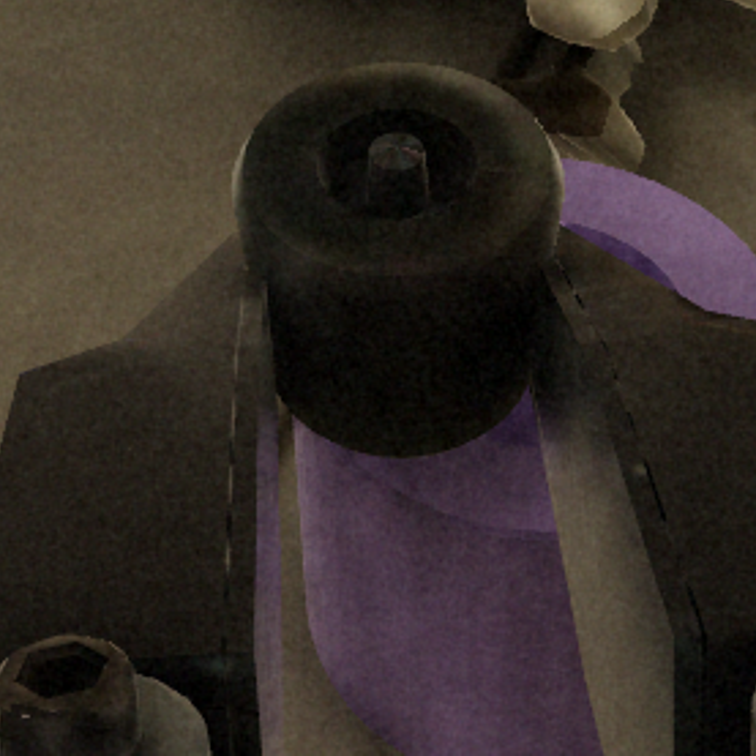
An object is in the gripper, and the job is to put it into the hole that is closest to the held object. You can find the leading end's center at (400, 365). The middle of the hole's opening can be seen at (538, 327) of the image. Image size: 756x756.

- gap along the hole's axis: 13.4 mm
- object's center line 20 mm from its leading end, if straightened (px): (396, 150)
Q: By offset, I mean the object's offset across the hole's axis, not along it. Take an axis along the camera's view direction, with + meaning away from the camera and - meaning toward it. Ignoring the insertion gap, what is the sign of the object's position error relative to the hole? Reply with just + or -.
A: -
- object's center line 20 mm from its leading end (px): (396, 148)
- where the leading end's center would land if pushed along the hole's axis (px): (402, 487)
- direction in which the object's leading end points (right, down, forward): [0.05, 0.75, 0.66]
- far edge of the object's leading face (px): (405, 269)
